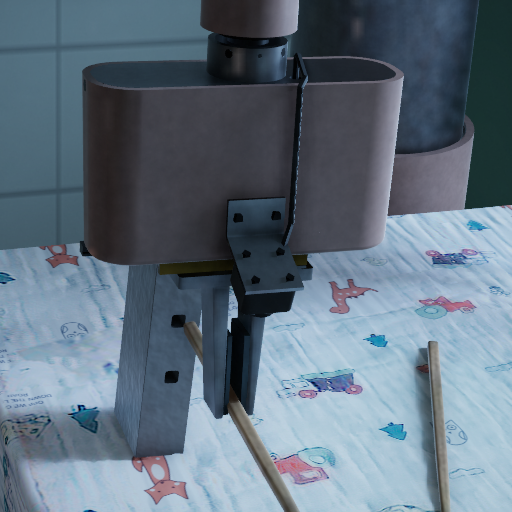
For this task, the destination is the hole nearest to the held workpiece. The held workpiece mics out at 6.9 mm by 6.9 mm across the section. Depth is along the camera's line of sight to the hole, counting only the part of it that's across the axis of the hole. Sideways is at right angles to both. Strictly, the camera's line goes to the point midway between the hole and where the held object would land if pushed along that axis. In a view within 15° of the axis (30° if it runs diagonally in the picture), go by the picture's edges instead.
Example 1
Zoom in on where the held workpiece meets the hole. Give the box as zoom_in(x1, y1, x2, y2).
zoom_in(140, 280, 240, 380)
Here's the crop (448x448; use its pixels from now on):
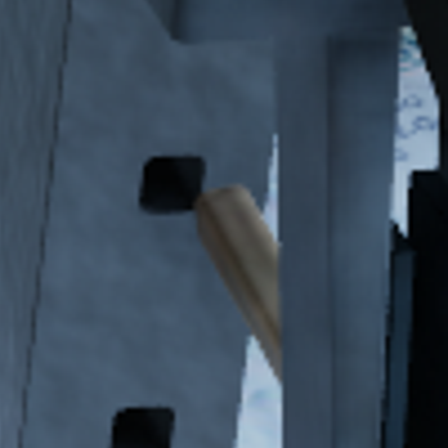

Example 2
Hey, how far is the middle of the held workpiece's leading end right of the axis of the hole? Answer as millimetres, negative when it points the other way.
3.5

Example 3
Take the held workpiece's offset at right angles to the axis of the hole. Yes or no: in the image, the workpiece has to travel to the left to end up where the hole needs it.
Yes

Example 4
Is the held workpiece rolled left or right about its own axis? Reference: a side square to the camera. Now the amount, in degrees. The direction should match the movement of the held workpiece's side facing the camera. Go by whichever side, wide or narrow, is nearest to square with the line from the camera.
right, 19 degrees

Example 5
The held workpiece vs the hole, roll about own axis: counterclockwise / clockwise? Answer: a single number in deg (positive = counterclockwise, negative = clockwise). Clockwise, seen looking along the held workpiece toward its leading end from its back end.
12

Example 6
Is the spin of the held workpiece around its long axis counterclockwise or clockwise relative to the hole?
counterclockwise
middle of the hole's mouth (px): (172, 184)
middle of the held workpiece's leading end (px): (218, 205)
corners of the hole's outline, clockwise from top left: (144, 156), (206, 154), (199, 212), (137, 214)
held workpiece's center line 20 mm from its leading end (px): (263, 285)
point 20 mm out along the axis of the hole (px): (218, 263)
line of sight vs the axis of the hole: 33 degrees
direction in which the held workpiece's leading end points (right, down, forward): [-0.30, -0.43, 0.85]
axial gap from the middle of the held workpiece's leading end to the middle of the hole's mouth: 10.4 mm
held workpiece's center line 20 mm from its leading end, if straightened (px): (266, 285)
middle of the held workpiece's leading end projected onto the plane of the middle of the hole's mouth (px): (194, 164)
